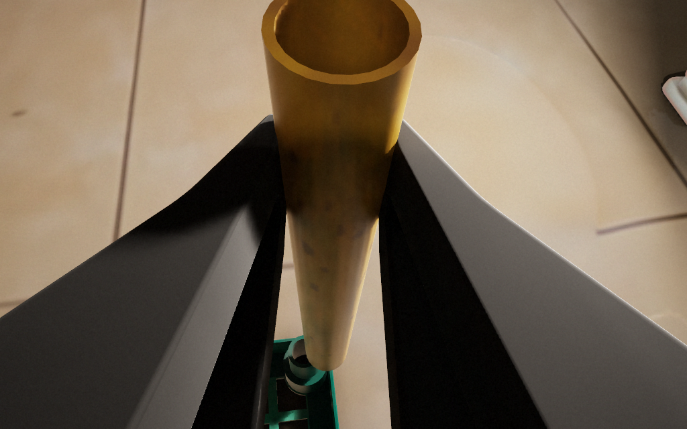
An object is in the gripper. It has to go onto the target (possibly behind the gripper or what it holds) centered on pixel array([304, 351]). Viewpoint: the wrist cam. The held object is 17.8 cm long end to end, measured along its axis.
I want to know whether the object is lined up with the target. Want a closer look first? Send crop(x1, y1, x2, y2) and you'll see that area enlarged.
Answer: crop(250, 260, 380, 390)
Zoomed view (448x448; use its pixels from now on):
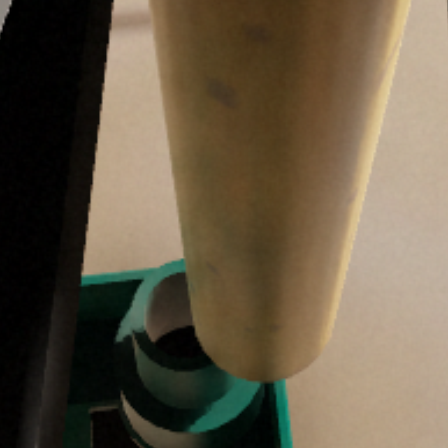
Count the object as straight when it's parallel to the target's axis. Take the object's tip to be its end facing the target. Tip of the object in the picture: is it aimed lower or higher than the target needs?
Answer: higher
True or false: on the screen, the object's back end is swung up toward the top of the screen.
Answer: False
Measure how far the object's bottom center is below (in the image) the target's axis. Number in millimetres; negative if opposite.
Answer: 0.3
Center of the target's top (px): [186, 313]
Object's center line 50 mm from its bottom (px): [269, 205]
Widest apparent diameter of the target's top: 115 px
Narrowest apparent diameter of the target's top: 109 px
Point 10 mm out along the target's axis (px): [184, 293]
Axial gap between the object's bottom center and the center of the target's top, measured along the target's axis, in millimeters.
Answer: Unclear when looking along the axis: probably 0 to 23 mm. A side view would settle it.
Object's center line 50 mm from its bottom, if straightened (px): [272, 183]
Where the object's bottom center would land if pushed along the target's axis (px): [263, 317]
